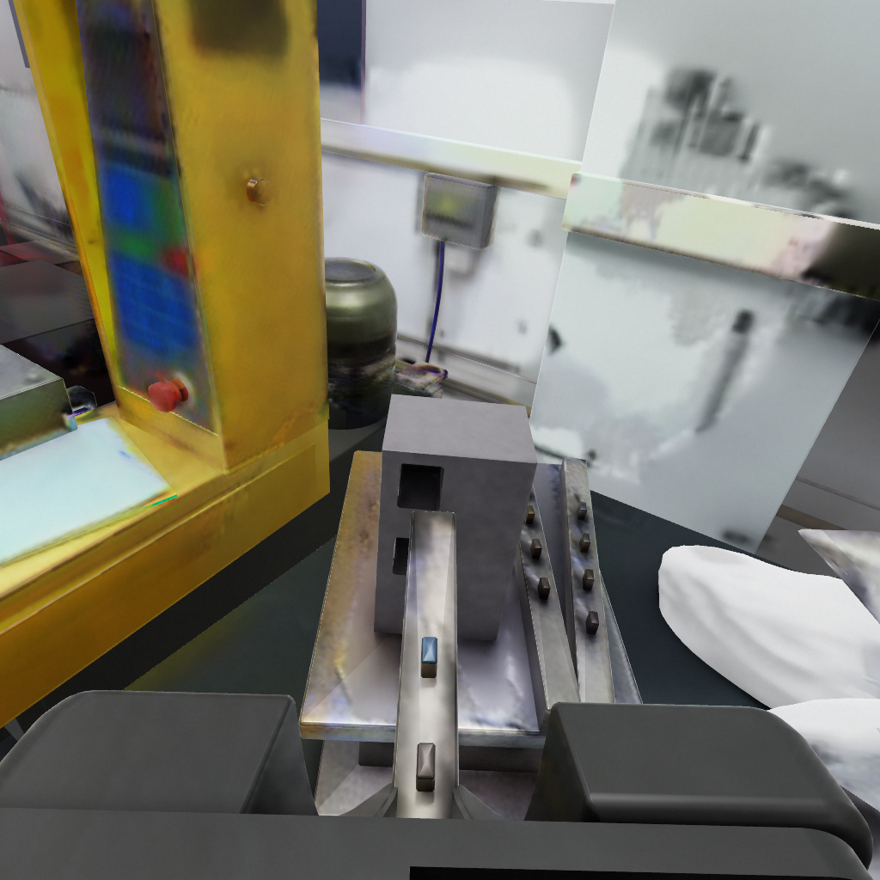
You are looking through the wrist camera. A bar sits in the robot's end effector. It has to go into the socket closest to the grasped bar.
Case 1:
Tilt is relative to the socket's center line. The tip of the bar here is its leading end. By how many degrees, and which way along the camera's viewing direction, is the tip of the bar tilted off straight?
6° toward the camera
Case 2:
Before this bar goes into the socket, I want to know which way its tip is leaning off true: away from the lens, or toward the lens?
Toward the lens
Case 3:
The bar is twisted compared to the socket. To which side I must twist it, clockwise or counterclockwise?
Clockwise
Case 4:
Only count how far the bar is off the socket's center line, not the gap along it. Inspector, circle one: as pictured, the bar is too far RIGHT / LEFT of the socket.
Right
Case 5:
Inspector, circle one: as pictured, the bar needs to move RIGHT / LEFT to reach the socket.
Left
